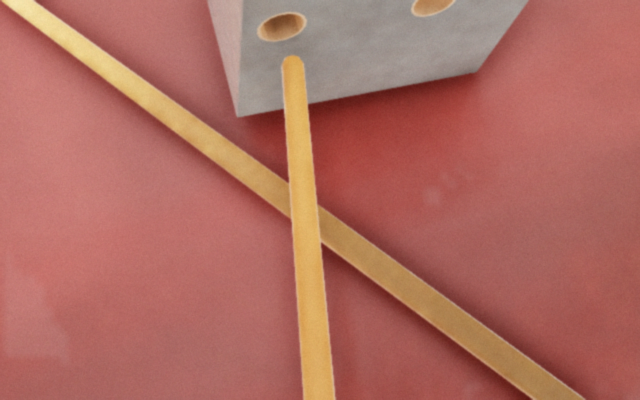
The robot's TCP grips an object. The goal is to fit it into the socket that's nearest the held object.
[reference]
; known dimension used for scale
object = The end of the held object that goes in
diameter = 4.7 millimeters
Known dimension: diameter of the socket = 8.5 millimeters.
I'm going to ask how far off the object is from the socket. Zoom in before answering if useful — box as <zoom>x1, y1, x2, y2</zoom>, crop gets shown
<zoom>170, 0, 370, 200</zoom>
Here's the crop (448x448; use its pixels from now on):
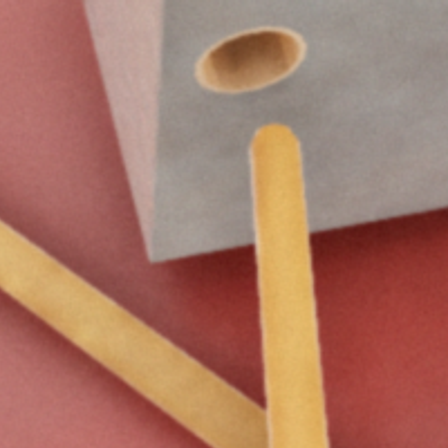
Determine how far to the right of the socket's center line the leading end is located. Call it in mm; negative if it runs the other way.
0.2
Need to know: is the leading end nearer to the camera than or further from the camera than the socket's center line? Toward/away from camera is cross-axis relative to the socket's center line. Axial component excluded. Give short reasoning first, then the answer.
Leading end at (273, 132), socket at (250, 61)
Gap along the axis ≈ 5.3 mm
Pushed straight in, it lands at (258, 79)
Its miss has a component of 20.1 px further from the camera
Scale that way ≈ 5.96 px/mm
Offset = 20.1 / 5.96 = 3.4 mm
Answer: further
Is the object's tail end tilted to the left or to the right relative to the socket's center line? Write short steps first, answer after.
Leading end at (273, 132)
20 mm back along its center line: (291, 352)
If it were straight, that would be at (334, 344)
The difference has a component of 43.7 px to the left
At about 12.14 px/mm, that's 43.7 / 12.14 = 3.6 mm
Its tail end leans asin(3.6 / 20) = 10° that way, so its leading end points to the right
Answer: left
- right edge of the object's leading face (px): (298, 129)
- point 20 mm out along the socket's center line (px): (311, 273)
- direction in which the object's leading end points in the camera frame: [-0.08, -0.96, 0.27]
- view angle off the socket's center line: 60°
